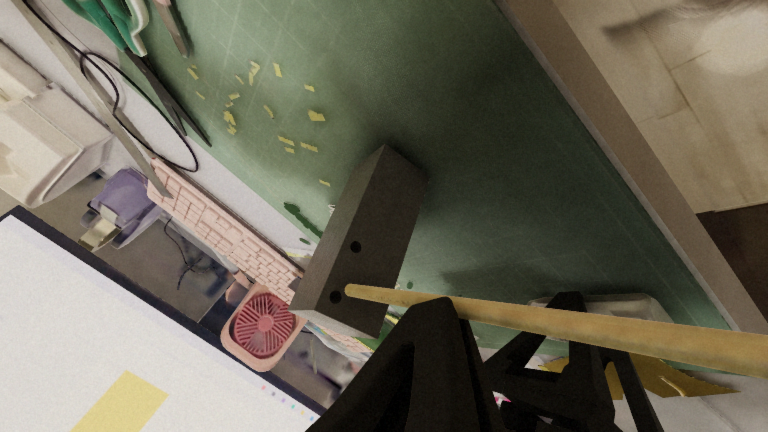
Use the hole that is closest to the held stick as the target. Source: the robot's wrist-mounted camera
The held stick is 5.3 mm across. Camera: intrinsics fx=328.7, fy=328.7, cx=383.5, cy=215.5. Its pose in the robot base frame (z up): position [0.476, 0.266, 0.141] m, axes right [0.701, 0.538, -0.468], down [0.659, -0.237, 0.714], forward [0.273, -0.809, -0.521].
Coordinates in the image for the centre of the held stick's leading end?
(349, 289)
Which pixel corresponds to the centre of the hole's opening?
(335, 297)
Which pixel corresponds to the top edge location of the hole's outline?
(335, 290)
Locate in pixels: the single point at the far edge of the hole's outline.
(341, 296)
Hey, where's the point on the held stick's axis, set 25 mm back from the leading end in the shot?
(378, 294)
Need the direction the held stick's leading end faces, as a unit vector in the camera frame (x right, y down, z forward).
[-0.52, 0.12, 0.84]
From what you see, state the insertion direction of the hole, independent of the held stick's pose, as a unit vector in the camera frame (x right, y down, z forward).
[-0.54, 0.24, 0.81]
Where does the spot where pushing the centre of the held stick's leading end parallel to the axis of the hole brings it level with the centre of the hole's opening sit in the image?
(336, 291)
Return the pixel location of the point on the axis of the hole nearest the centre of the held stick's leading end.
(348, 295)
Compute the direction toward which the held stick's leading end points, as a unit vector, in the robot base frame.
[-0.06, -0.99, -0.11]
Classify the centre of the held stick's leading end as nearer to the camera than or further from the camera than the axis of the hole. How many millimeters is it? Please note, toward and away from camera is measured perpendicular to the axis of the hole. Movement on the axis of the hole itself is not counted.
further, 0.6 mm
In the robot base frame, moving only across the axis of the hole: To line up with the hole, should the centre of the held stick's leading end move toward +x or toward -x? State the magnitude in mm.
+x, 1.2 mm
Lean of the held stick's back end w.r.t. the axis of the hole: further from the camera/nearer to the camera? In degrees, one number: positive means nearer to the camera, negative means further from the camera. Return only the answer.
1.7
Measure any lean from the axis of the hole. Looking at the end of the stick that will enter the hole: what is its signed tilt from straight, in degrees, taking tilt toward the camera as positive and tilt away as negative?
-1.7°
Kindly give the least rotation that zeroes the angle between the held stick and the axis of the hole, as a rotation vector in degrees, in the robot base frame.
[-6, 0, 3]
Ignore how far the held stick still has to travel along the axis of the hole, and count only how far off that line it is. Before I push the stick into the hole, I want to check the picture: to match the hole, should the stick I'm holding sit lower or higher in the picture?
lower
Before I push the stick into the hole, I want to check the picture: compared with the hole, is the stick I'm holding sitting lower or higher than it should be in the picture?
higher
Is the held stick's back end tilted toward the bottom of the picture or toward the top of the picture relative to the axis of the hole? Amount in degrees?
down, 6.9°
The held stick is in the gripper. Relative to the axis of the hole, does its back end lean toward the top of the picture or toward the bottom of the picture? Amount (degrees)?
down, 6.9°
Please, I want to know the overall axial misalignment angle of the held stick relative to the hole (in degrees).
7.1°
